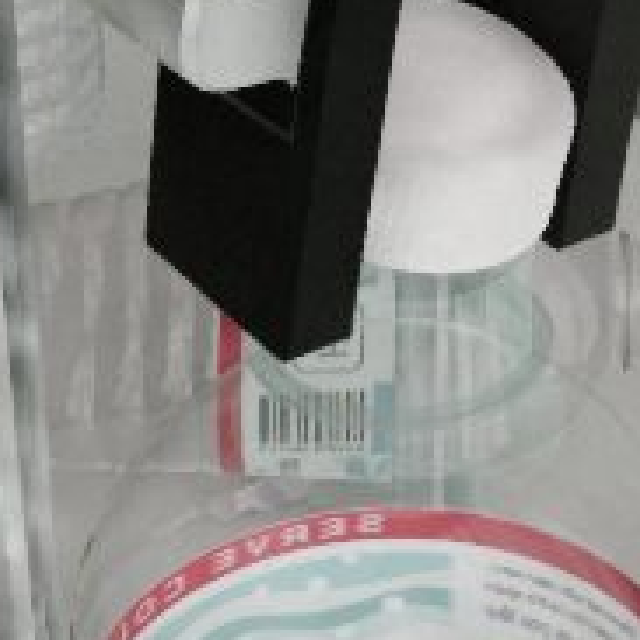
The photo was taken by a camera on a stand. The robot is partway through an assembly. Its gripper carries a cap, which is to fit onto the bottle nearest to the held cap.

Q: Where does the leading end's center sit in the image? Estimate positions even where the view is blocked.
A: (405, 171)
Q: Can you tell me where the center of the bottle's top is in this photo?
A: (400, 329)
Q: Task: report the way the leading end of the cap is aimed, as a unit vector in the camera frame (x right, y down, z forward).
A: [-0.28, 0.79, 0.54]
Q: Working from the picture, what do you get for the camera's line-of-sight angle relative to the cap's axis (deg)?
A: 52 deg
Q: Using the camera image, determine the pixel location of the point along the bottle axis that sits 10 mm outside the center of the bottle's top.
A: (402, 238)
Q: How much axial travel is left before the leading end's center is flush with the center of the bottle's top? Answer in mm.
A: 14.5 mm
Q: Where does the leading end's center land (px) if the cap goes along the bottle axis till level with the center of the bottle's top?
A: (402, 304)
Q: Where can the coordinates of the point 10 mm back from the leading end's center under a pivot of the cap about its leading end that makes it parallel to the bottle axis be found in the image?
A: (407, 75)
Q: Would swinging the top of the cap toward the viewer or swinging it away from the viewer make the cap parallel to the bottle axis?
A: away
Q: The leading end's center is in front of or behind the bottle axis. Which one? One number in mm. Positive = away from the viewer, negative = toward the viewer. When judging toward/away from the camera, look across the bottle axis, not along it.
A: 4.1
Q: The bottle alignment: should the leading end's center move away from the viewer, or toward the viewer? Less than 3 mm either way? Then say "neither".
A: toward
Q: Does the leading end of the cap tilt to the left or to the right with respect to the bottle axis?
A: left
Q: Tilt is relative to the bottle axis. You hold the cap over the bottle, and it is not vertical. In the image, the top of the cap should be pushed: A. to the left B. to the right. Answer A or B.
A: A
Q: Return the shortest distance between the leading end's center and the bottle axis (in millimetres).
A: 4.1 mm
